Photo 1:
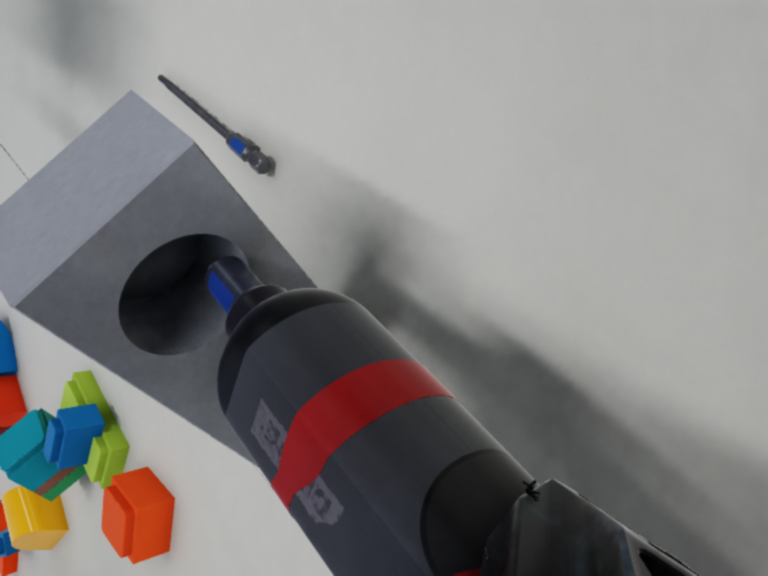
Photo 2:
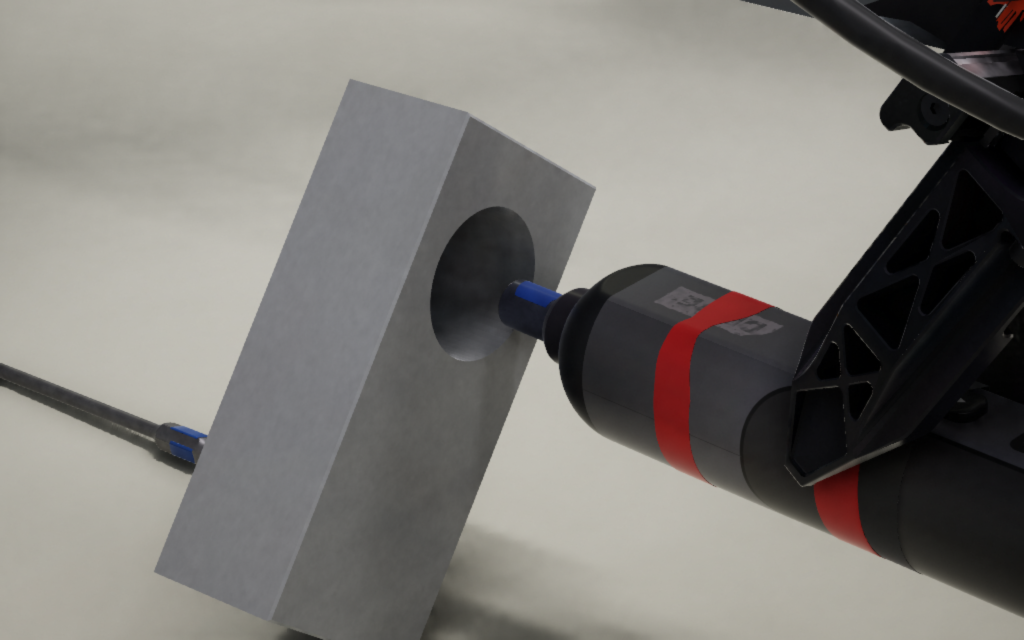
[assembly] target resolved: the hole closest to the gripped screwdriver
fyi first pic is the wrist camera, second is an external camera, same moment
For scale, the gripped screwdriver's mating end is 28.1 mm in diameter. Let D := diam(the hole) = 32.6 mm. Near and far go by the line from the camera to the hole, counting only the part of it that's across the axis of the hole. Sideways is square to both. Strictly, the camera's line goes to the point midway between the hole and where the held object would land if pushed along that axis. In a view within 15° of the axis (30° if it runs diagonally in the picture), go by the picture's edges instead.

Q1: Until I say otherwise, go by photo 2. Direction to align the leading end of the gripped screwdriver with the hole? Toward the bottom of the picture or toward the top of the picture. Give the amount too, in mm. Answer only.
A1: up, 1.6 mm
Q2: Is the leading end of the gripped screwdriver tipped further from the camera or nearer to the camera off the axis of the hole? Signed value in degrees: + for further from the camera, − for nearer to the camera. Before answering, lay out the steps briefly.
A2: Leading end at x=515, y=302
50 mm back along its center line: x=693, y=375
If it were straight, that would be at x=707, y=365
The difference has a component of 9.6 px nearer to the camera
At about 2.83 px/mm, that's 9.6 / 2.83 = 3.4 mm
Its rear end leans asin(3.4 / 50) = 4° that way, so its leading end points further from the camera
Final answer: +4
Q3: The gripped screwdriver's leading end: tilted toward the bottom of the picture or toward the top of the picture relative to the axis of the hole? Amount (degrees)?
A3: up, 3°
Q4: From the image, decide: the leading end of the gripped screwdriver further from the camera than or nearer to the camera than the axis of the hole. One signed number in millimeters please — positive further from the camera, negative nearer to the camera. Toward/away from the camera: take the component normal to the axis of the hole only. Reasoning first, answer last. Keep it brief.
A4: Photo 2: leading end at x=515, y=302, hole at x=483, y=284
Photo 1: leading end at x=224, y=273, hole at x=188, y=296
Let g be the gap along the axis, d the offset away from photo 2's camera, and s the offset downward in photo 2
s ≈ 1.6 mm
In photo 2 it looks 7.4 mm out along the axis: 0.79 g + 0.61 d = 7.4
In photo 1 it looks 9.6 mm across the axis (right is positive): 0.98 d + 0.18 s = 9.6
Solving: g = 2.0 mm, d = 9.5 mm
Final answer: +9.5
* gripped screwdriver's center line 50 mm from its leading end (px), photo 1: x=342, y=416
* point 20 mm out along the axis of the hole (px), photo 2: x=558, y=308
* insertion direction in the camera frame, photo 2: [-0.76, -0.25, 0.60]
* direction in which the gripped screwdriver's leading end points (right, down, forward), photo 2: [-0.70, -0.29, 0.65]
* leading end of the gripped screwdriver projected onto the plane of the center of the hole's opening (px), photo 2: x=507, y=300
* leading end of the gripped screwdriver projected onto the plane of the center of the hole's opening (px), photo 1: x=220, y=269
